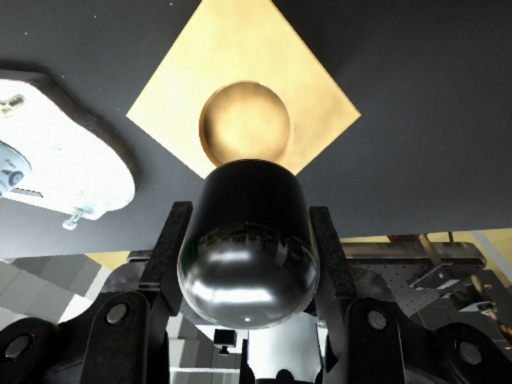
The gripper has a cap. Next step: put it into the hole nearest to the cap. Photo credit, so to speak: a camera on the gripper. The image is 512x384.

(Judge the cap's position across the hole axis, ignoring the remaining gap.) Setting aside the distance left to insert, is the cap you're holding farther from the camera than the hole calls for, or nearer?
Farther

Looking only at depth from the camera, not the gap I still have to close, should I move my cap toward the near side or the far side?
Toward the near side.

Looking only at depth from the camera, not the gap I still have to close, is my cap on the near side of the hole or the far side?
It's on the far side.

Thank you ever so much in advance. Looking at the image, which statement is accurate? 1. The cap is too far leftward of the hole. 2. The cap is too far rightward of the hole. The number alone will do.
2

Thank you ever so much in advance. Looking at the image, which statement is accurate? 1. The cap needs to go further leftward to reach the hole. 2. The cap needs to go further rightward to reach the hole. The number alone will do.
1

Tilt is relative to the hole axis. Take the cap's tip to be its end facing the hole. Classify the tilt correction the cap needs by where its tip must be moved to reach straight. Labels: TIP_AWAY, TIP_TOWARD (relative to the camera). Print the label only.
TIP_AWAY

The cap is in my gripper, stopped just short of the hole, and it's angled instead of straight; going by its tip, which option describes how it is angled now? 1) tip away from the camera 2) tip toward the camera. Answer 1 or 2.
2
